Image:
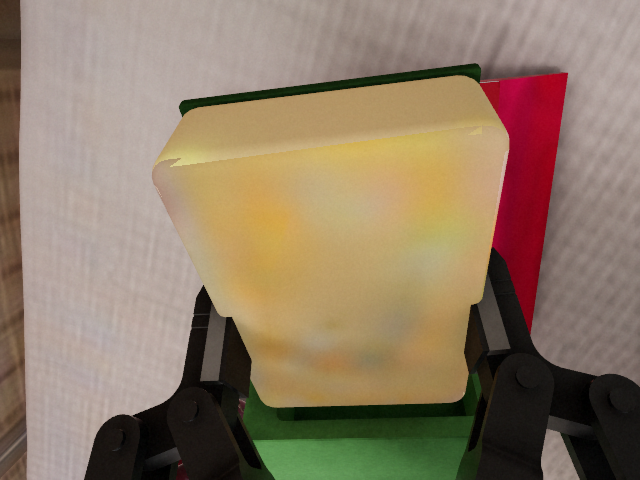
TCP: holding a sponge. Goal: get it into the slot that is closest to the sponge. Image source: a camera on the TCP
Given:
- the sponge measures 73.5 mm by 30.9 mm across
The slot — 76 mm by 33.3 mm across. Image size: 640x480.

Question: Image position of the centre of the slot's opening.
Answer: x=372, y=377
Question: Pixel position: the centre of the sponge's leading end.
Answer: x=359, y=369
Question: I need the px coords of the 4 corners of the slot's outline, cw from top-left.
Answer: x=284, y=346, x=462, y=337, x=481, y=415, x=275, y=421
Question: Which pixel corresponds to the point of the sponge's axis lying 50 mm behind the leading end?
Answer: x=347, y=284
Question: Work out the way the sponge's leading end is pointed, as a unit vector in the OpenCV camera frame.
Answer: [0.14, 0.73, 0.67]
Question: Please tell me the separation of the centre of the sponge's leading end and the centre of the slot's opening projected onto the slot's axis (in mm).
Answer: 6.8 mm
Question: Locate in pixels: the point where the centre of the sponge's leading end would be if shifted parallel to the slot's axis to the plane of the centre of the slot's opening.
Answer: x=361, y=378
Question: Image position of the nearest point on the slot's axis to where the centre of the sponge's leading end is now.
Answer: x=371, y=368
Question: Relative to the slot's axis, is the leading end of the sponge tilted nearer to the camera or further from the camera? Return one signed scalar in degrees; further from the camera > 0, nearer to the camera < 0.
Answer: 1
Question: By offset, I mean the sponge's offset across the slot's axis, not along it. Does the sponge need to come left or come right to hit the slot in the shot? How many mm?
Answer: Right, 4.6 mm
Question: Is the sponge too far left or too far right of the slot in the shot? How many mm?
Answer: Left, 4.6 mm
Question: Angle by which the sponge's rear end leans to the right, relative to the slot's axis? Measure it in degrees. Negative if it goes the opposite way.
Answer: 0
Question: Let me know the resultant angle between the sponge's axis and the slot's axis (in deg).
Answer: 1°
